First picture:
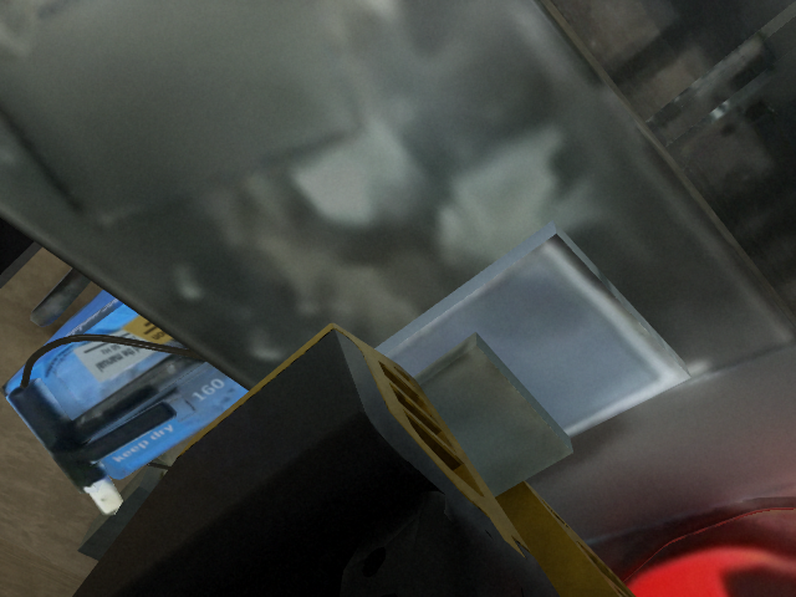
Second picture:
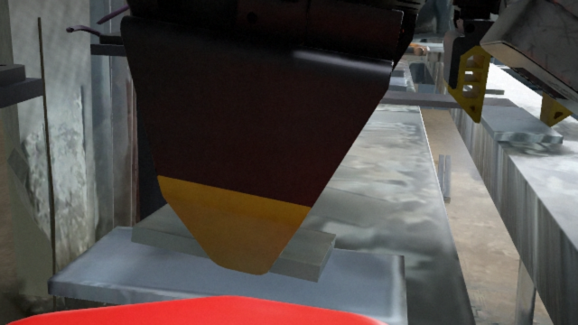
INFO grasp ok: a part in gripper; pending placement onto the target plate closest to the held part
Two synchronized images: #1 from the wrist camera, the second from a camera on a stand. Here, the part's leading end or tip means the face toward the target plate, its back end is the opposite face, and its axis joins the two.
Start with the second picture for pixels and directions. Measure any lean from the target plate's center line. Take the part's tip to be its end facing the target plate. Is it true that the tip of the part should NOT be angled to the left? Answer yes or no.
yes

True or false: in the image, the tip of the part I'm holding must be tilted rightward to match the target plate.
True

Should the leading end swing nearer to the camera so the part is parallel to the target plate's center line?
no

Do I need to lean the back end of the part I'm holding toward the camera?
Yes.

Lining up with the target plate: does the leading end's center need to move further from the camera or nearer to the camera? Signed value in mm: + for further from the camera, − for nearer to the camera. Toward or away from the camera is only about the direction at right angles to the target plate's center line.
-0.5

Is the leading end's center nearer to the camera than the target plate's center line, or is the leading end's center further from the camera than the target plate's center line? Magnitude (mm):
further, 0.5 mm
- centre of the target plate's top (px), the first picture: [424, 430]
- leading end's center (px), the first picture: [420, 454]
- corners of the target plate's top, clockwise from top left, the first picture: [206, 472], [560, 230], [692, 378], [339, 556]
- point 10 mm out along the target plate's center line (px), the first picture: [423, 466]
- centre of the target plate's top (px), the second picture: [239, 266]
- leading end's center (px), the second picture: [237, 246]
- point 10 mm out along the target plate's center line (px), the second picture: [239, 236]
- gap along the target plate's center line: 6.6 mm
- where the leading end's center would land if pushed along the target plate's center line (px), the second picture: [237, 266]
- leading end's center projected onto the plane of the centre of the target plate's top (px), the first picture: [421, 430]

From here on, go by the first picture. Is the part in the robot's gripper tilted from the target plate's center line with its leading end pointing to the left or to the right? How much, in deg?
0 deg
